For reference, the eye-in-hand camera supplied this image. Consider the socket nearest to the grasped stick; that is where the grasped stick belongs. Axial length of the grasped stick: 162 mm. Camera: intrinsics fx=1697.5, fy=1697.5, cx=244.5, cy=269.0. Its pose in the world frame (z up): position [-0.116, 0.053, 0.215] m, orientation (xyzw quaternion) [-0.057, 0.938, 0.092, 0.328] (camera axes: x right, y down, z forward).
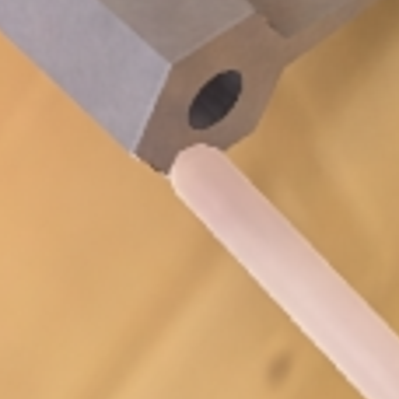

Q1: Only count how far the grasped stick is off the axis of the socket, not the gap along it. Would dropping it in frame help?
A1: No

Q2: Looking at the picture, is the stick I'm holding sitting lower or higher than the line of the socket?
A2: lower

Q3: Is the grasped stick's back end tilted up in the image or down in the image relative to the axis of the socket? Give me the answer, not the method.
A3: Down

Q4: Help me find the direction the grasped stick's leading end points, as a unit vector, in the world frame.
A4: [0.84, -0.54, -0.02]

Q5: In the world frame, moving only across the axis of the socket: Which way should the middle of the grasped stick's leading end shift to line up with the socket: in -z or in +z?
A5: -z

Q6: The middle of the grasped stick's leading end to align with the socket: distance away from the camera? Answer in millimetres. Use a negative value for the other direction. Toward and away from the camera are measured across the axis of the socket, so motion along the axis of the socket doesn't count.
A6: 4.0

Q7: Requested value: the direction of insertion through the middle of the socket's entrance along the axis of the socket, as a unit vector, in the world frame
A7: [0.87, -0.49, 0.00]

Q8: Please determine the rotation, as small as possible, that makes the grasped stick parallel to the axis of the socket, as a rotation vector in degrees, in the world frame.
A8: [-1, -1, 4]
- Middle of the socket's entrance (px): [215, 100]
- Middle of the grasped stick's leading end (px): [183, 156]
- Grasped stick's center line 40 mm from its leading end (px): [389, 377]
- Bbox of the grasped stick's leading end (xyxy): [163, 136, 203, 175]
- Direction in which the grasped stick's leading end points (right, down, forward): [-0.62, -0.67, 0.41]
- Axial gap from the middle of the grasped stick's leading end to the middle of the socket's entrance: 4.3 mm
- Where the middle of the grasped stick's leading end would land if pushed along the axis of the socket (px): [162, 136]
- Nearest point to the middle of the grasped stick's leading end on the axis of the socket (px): [237, 119]
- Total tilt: 4°
